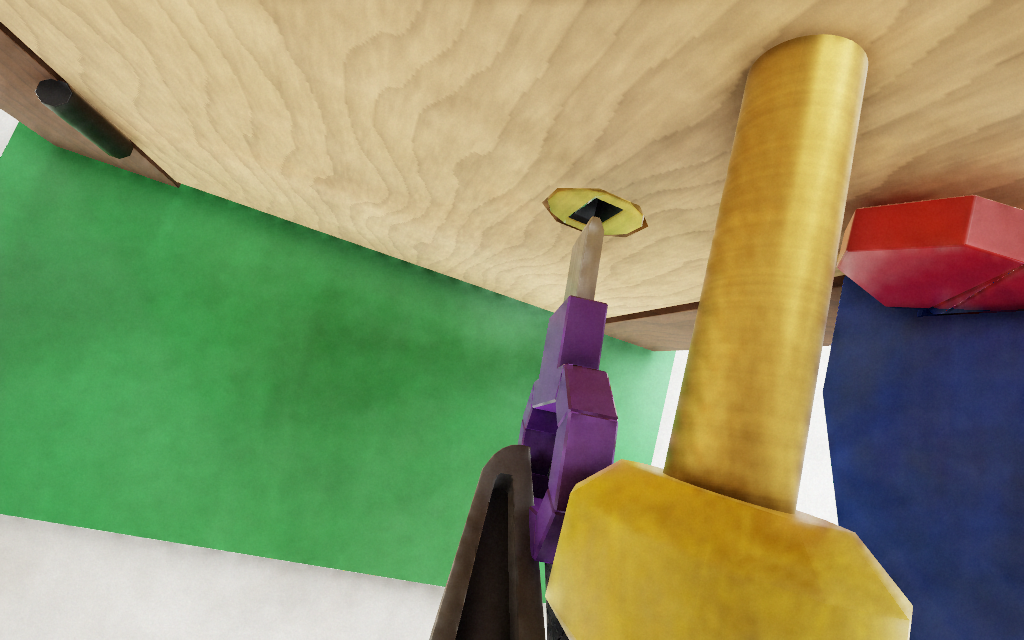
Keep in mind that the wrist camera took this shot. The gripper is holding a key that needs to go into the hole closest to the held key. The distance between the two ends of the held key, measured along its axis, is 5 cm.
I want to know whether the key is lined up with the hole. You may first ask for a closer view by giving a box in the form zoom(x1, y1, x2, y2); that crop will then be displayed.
zoom(420, 30, 810, 420)
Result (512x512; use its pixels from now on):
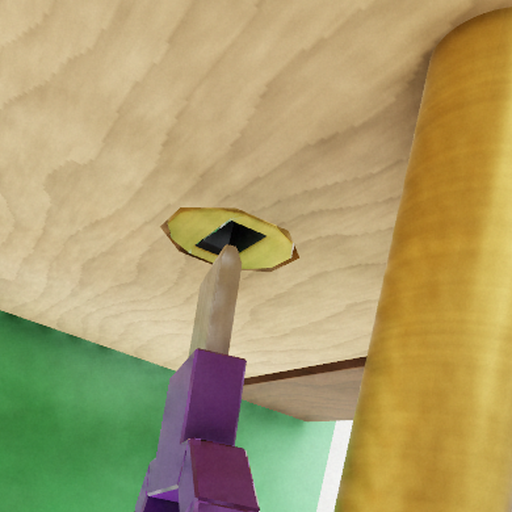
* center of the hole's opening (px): (228, 241)
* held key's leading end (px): (223, 257)
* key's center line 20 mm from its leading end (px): (199, 406)
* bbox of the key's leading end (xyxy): [205, 240, 242, 272]
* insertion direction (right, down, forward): [0.28, -0.95, 0.15]
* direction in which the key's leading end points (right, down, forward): [0.19, -0.95, 0.26]
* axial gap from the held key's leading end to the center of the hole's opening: 6.1 mm
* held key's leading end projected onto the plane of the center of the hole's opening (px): (234, 214)
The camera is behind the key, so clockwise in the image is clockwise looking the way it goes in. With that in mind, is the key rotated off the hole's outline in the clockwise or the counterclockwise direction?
It's rotated off in the counterclockwise direction.
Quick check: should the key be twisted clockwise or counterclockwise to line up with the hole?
clockwise
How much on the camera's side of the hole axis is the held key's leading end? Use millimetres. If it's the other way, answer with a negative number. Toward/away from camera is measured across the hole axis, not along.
8.4
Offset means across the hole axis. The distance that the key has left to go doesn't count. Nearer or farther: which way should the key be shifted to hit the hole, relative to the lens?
Farther
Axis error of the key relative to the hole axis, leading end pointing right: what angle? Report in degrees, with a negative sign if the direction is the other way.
-6
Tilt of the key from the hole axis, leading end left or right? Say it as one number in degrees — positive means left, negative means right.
6
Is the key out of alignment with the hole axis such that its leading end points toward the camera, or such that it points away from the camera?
away
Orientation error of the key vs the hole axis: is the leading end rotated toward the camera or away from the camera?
away
